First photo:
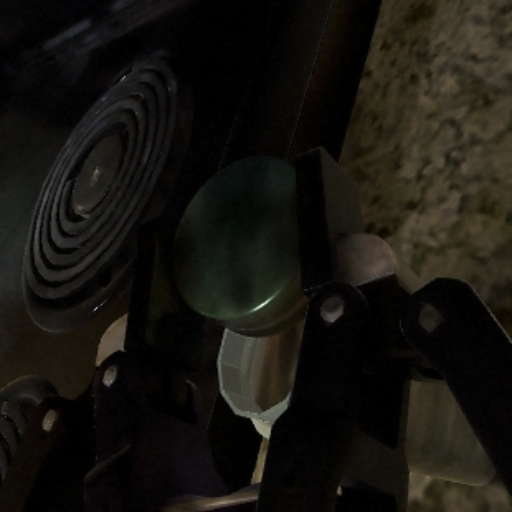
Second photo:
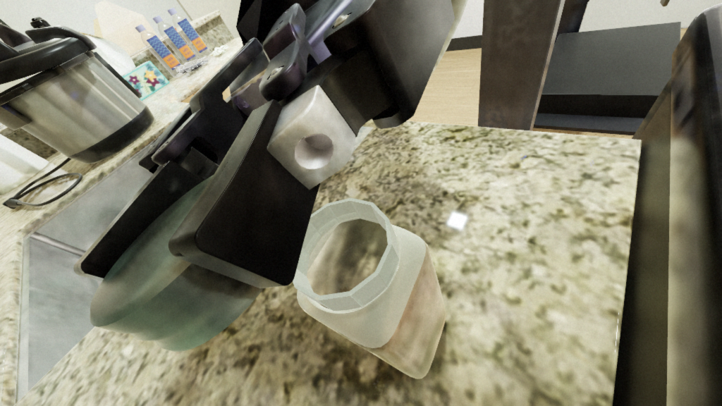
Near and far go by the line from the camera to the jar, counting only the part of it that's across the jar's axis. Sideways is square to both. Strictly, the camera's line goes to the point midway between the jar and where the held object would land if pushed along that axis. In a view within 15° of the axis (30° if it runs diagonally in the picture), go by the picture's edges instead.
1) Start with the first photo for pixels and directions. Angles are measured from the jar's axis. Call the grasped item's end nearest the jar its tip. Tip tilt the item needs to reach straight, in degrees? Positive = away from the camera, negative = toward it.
-11°
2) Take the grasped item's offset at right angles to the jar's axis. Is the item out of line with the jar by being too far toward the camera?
Yes
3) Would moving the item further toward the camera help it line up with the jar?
No
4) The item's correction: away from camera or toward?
Away from the camera.
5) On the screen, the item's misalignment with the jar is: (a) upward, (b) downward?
(a) upward
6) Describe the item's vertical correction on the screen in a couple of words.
Move it down
